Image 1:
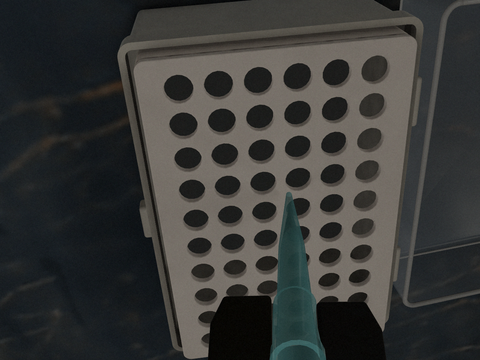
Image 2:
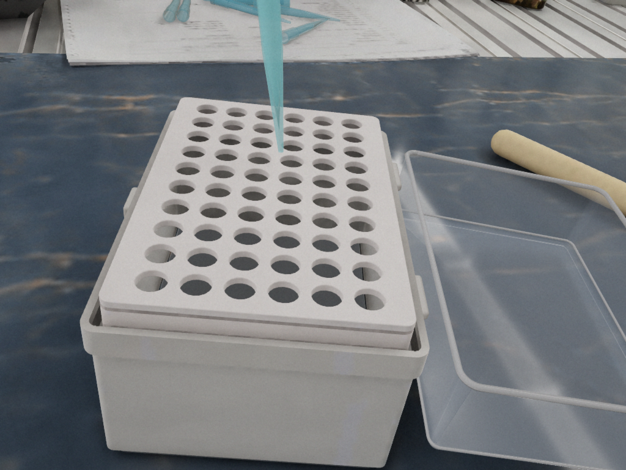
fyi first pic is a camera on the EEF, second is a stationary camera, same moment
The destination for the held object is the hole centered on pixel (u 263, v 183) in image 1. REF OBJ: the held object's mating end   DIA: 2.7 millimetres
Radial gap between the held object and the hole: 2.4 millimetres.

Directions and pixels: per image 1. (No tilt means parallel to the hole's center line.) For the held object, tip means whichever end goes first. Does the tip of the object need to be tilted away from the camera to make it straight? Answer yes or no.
no
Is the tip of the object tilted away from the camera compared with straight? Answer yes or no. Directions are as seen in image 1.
yes
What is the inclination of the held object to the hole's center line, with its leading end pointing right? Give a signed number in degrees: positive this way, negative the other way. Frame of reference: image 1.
7
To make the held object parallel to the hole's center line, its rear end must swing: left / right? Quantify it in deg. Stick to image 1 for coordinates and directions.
Right, 7 degrees
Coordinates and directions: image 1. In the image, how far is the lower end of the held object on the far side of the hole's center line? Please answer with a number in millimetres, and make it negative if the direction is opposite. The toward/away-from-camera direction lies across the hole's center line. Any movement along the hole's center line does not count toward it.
4
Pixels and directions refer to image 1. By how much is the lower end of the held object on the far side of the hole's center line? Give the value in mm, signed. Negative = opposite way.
4
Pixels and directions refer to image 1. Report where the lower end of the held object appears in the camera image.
[288, 194]
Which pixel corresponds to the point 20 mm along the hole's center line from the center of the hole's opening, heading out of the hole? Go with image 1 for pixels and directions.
[274, 222]
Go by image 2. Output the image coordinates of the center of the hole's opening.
[259, 157]
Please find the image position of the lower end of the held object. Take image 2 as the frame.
[280, 151]
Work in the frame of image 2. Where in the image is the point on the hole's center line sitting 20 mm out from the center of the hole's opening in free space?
[263, 100]
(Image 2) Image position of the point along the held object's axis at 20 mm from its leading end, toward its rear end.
[275, 89]
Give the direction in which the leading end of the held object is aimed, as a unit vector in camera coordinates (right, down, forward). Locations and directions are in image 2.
[0.05, 0.88, 0.46]
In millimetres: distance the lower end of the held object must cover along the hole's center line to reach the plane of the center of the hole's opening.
4 mm
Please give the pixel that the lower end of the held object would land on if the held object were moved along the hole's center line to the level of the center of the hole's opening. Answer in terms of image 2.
[279, 163]
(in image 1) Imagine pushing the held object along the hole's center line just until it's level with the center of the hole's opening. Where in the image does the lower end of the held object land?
[286, 187]
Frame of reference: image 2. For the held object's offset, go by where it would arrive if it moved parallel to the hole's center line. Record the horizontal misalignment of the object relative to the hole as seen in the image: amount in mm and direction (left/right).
7 mm right
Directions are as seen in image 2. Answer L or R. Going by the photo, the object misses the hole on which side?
R
